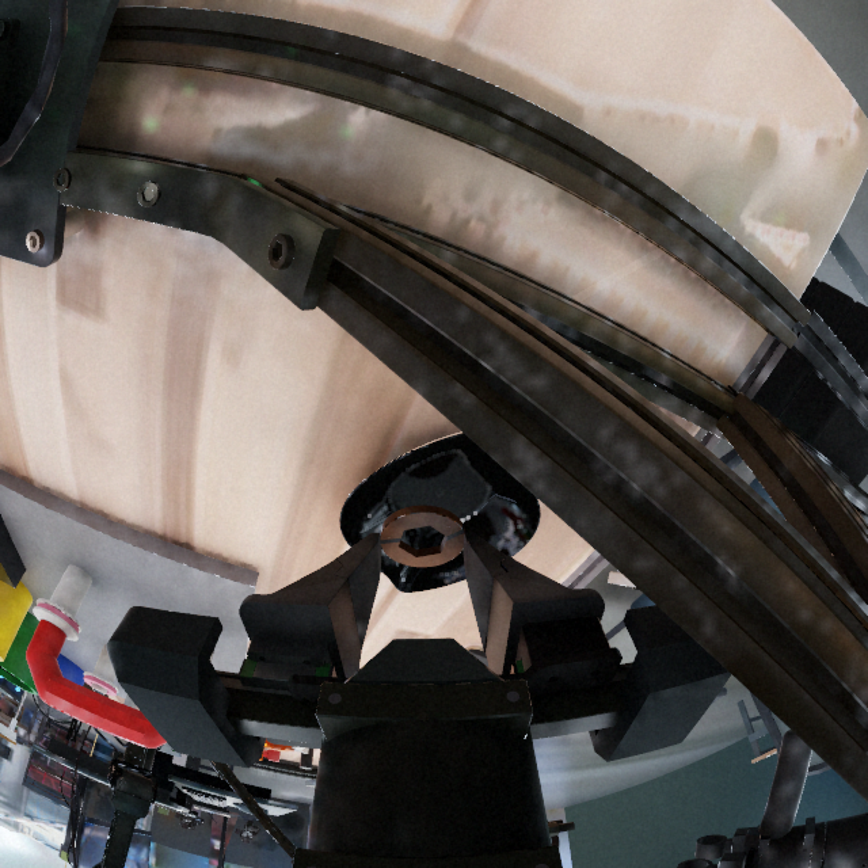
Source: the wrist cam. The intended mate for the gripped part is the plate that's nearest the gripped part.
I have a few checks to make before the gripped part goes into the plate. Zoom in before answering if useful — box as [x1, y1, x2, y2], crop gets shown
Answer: [210, 230, 620, 640]
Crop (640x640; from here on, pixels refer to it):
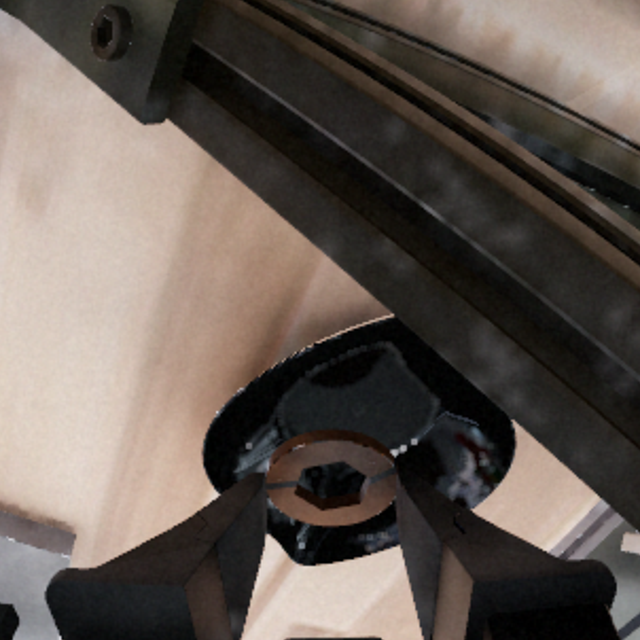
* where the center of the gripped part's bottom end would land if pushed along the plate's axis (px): (331, 454)
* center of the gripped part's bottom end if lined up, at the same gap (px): (360, 481)
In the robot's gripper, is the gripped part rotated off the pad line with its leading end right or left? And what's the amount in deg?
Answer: Can't tell exactly from this view: probably between 16 degrees left and 13 degrees right. A closer look or another angle would help.
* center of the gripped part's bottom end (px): (332, 474)
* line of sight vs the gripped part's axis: 49 degrees
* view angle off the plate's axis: 48 degrees
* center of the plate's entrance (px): (359, 462)
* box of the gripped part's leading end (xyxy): [266, 427, 398, 514]
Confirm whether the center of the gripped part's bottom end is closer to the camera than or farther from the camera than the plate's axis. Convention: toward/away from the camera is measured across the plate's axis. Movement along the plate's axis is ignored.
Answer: closer
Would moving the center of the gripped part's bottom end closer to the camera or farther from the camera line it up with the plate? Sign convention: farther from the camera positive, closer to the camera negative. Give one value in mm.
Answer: +3.7
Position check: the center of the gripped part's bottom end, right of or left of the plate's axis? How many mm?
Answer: left, 8.0 mm
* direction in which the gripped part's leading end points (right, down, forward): [-0.03, -0.59, 0.81]
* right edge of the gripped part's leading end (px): (398, 471)
